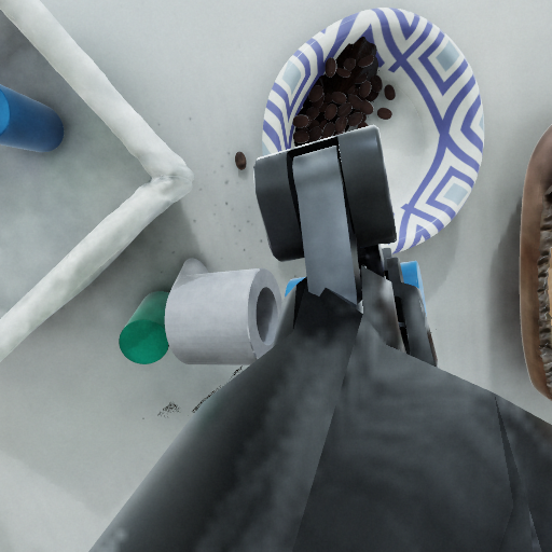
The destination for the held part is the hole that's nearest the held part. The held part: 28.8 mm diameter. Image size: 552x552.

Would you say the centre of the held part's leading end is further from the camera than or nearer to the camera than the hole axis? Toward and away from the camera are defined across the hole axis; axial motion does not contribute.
Nearer
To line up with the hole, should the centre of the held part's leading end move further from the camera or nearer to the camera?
Further
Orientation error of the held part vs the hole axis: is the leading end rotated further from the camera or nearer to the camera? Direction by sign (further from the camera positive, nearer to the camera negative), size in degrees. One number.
5.2
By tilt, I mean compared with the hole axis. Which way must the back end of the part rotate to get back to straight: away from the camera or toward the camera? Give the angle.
Away from the camera, 5.2°
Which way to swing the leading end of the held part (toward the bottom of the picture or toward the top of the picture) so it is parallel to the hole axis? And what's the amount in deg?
Up, 3.2 degrees
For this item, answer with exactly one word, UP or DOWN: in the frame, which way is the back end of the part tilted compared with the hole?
UP
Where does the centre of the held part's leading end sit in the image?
[296, 306]
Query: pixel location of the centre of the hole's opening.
[267, 315]
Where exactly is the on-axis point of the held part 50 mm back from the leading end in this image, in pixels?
[398, 295]
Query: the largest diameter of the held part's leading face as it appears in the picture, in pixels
57 px
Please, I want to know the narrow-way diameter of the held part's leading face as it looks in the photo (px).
22 px
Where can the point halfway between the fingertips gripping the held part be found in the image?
[375, 288]
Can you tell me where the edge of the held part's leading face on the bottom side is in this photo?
[299, 335]
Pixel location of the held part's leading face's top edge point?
[293, 279]
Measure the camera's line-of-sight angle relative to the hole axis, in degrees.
68.0 degrees
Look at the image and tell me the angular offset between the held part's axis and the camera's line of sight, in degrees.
67.5 degrees
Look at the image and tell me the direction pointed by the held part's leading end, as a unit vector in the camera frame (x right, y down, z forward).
[-0.90, 0.14, 0.42]
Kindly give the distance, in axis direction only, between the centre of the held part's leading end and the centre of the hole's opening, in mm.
20.6 mm
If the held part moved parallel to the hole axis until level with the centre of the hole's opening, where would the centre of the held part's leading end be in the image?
[259, 308]
